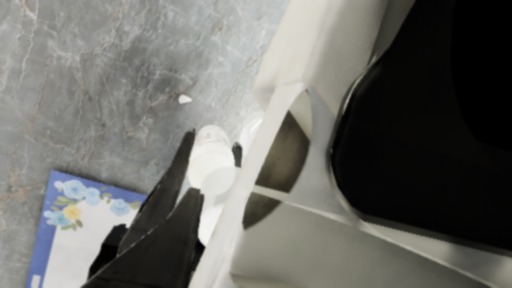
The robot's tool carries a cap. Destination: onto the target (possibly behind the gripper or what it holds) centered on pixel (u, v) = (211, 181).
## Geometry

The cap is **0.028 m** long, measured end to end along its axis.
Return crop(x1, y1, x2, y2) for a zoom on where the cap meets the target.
crop(180, 140, 290, 250)
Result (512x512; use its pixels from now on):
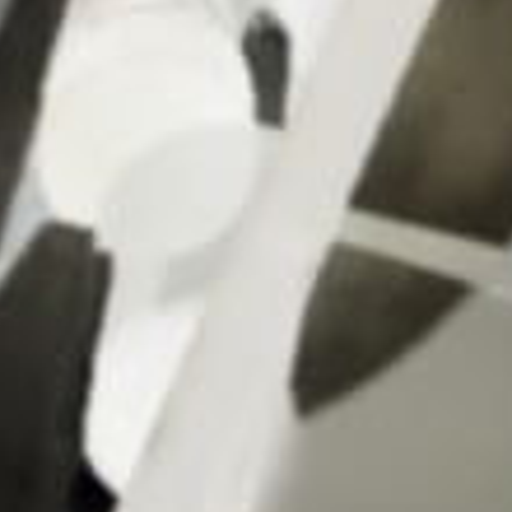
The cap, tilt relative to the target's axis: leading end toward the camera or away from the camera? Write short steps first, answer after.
If it were straight, the cap would be seen about 30° from end-on
It's seen about 33° from end-on
Its rear end leans 33 - 30 = 3° away from the camera, so its leading end points toward the camera
Final answer: toward
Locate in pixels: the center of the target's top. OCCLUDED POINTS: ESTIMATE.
[146, 192]
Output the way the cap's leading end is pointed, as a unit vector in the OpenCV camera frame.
[-0.09, -0.42, 0.90]
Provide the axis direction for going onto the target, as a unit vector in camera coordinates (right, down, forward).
[-0.09, -0.36, 0.93]
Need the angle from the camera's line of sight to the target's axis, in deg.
28
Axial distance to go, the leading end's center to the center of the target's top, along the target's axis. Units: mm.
5.8 mm
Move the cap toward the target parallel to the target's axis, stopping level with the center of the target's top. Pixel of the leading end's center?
[223, 203]
